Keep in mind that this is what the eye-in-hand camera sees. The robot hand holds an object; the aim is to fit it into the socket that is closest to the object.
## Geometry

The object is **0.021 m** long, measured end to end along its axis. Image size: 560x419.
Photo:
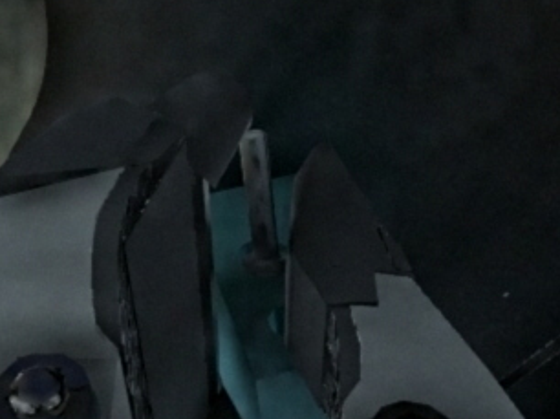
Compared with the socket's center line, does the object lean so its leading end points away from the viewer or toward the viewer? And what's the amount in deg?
17° toward
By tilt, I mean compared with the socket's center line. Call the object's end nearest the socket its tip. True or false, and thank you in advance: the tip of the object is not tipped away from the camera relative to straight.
True
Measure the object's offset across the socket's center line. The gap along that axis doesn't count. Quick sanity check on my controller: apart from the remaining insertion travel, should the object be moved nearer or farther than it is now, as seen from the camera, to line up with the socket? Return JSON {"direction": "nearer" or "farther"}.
{"direction": "nearer"}
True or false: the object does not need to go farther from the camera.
True
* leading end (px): (267, 268)
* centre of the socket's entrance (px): (298, 321)
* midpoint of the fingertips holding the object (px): (265, 185)
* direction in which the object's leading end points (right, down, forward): [0.11, 0.96, 0.24]
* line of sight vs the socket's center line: 50°
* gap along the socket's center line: 7 mm
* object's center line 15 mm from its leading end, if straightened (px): (257, 184)
